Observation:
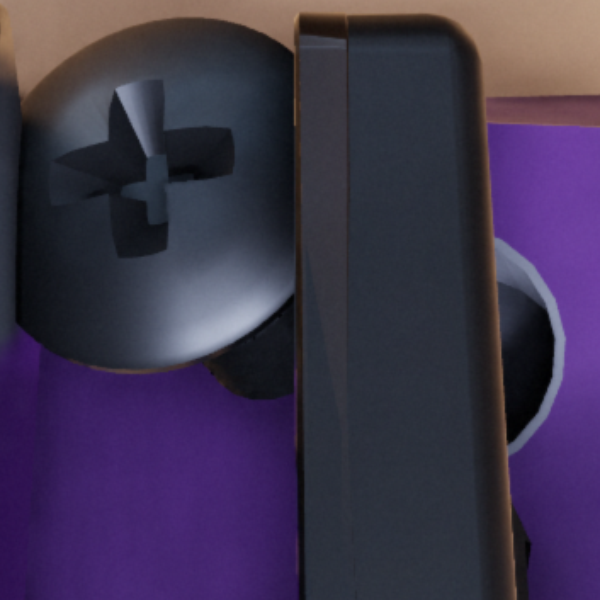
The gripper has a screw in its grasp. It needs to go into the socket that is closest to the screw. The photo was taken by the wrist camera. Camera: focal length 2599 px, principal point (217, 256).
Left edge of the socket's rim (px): (316, 354)
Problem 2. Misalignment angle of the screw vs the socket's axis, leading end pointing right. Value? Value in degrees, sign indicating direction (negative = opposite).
6
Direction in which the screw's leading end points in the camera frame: [0.31, 0.40, 0.86]
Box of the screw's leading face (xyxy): [212, 279, 345, 409]
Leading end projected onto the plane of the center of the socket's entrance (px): (294, 356)
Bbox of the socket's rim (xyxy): [316, 233, 555, 470]
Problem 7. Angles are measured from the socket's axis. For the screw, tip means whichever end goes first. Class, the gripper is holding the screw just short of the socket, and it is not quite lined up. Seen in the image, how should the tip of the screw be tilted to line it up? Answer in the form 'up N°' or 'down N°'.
up 13°
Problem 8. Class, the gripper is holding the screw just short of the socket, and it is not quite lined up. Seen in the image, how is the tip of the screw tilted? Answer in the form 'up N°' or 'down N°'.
down 13°
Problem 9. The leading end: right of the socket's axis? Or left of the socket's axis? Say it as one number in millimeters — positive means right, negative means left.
-6.4
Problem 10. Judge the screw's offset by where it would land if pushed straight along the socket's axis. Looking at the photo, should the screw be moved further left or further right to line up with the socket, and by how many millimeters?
Further right, 6.4 mm
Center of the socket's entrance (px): (434, 351)
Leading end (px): (278, 343)
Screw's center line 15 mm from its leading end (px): (167, 201)
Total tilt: 15°
